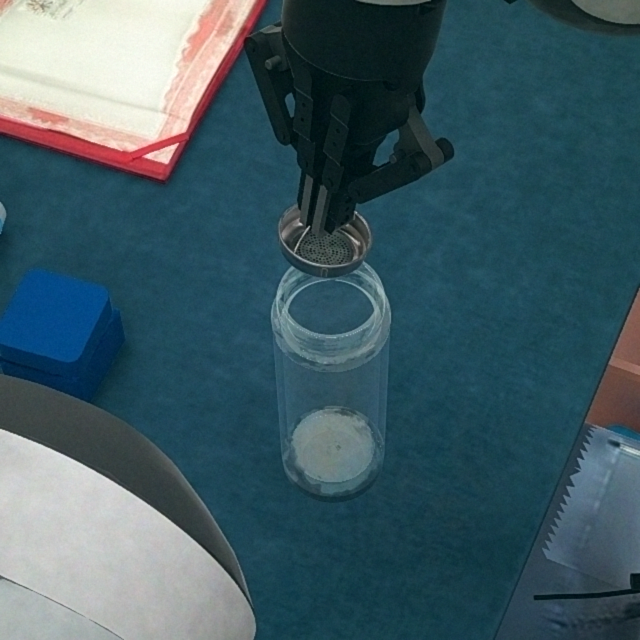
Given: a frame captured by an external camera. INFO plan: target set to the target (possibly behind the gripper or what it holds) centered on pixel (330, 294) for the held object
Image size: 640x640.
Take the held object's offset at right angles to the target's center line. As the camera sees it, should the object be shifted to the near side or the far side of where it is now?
the near side
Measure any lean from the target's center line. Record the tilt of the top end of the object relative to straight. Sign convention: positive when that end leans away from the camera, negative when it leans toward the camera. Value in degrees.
8°
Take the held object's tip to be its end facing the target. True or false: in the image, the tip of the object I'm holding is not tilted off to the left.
False
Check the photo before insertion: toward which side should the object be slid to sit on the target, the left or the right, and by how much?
The right, 4.7 mm
